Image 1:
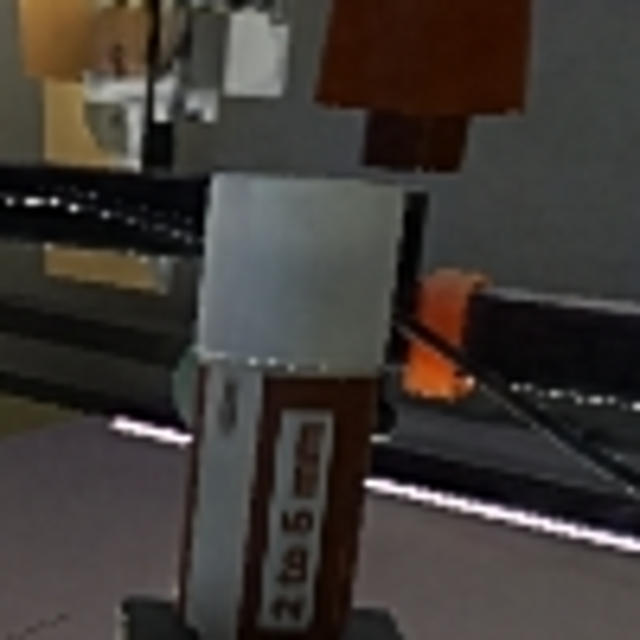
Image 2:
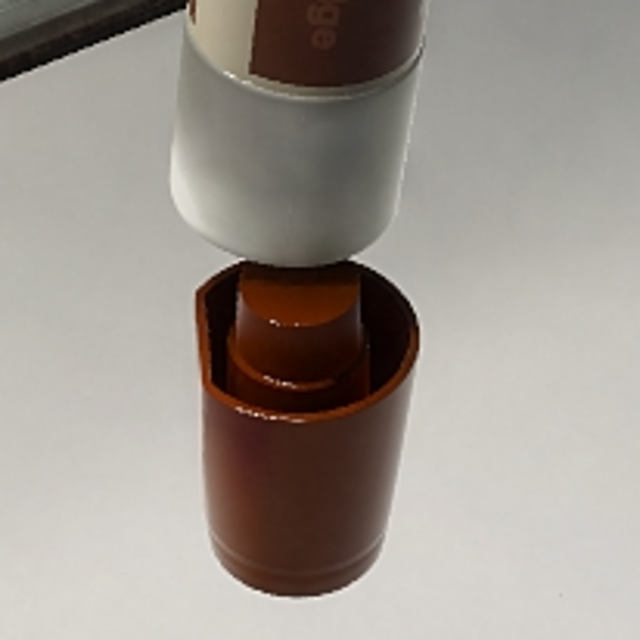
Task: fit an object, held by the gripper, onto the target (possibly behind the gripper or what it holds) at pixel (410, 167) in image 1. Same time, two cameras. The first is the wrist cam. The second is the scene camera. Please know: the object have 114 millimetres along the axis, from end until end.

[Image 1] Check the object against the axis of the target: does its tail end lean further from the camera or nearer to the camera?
nearer
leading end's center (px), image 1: (308, 178)
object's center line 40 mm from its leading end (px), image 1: (262, 593)
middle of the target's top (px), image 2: (299, 284)
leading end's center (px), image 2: (283, 191)
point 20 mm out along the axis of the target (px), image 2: (301, 79)
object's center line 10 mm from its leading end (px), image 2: (296, 91)
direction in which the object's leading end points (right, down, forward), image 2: [-0.10, 0.74, 0.67]
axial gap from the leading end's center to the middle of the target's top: 1.4 mm
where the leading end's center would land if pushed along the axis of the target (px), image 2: (283, 204)
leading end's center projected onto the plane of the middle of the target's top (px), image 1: (309, 162)
